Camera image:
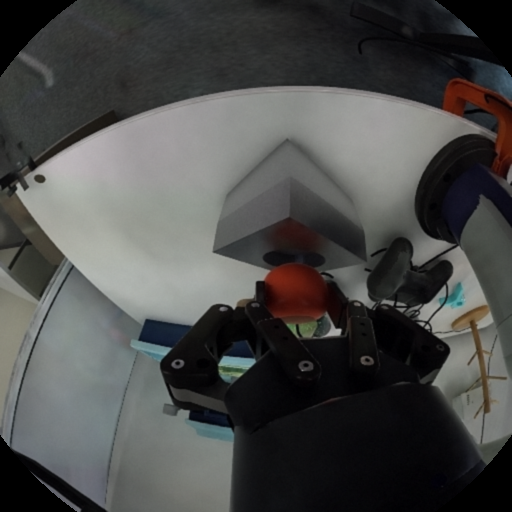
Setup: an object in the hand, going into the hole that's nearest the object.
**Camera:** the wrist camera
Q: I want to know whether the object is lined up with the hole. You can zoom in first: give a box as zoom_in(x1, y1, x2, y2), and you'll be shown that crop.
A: zoom_in(230, 200, 360, 330)
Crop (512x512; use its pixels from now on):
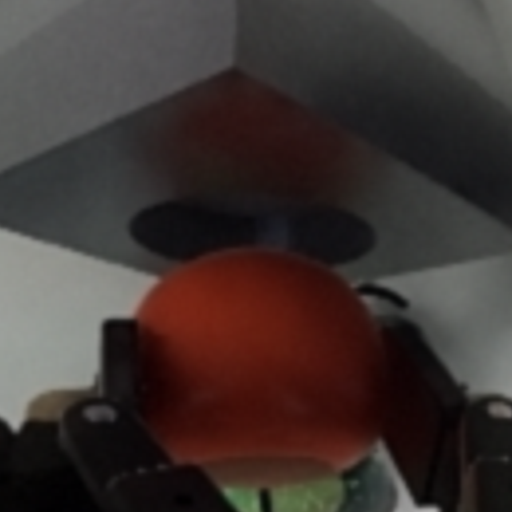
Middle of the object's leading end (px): (247, 279)
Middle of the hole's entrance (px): (252, 238)
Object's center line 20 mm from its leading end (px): (251, 364)
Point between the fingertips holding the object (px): (255, 360)
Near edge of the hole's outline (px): (254, 193)
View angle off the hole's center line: 72°
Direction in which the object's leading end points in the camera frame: [0.03, -0.86, 0.50]
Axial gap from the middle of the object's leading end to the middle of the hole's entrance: 9.5 mm
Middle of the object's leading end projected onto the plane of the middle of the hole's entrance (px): (249, 238)
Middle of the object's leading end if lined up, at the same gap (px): (250, 279)
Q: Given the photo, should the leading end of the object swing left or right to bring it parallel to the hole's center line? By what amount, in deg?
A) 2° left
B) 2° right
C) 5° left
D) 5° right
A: D
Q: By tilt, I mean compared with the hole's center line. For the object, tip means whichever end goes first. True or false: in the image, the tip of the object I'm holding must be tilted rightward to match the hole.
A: True
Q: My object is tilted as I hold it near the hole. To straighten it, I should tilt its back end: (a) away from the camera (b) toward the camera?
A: a
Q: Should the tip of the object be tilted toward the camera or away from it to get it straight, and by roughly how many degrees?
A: Toward the camera, 11°
